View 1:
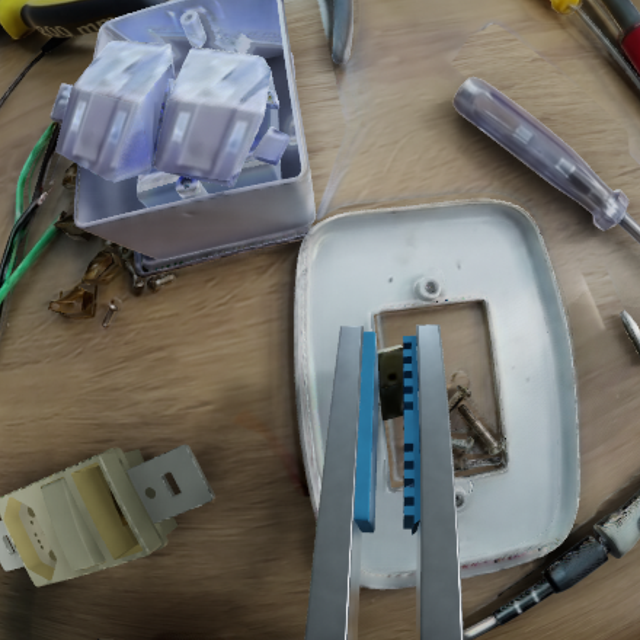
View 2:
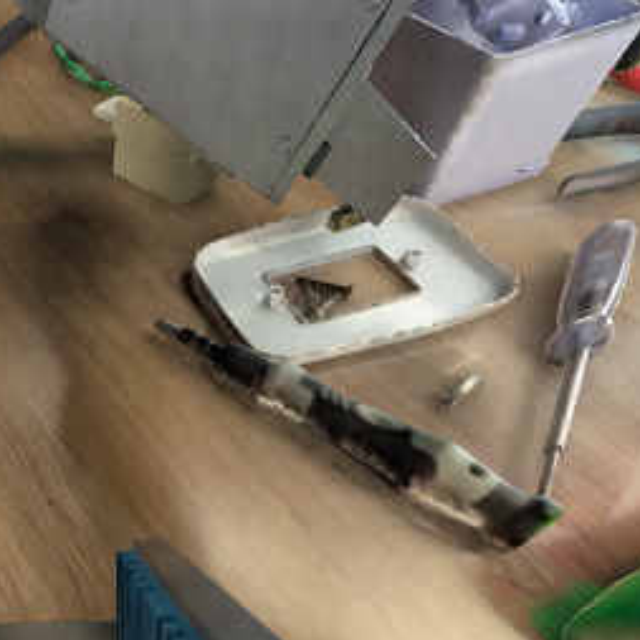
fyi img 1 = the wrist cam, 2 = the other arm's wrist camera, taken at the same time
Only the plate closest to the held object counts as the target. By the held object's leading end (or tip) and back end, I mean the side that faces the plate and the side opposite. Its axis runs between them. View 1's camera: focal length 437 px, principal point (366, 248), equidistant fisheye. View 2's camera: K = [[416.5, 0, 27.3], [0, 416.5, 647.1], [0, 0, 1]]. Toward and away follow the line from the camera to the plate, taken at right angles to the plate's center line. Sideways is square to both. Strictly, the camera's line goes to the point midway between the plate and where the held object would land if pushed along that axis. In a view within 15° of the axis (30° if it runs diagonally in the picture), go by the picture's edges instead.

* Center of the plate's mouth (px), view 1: (445, 393)
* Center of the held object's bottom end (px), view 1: (391, 380)
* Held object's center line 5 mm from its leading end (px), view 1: (392, 383)
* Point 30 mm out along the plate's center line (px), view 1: (470, 397)
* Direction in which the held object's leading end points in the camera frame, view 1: [-0.01, 0.14, 0.99]
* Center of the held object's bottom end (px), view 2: (352, 222)
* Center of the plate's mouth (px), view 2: (347, 270)
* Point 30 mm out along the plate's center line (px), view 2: (396, 182)
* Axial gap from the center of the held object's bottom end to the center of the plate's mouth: 9.1 mm
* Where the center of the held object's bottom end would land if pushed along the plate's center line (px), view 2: (340, 246)
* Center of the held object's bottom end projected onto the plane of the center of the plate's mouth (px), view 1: (388, 380)
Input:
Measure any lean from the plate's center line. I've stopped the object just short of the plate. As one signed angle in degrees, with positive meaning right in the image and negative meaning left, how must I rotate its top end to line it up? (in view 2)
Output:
8°
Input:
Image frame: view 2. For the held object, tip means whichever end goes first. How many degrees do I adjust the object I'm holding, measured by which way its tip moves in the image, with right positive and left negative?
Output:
-8°
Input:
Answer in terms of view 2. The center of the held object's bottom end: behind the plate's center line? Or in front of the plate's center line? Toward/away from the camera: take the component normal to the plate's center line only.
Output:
Behind
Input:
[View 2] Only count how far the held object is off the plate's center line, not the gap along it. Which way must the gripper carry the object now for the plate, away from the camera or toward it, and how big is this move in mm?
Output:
Toward the camera, 16.8 mm.
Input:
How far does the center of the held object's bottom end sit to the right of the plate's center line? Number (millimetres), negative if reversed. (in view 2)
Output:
-8.3
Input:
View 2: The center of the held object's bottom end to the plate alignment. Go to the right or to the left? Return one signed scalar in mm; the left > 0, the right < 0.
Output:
-8.3
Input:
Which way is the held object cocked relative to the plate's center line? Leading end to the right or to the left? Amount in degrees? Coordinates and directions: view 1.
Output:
1° right
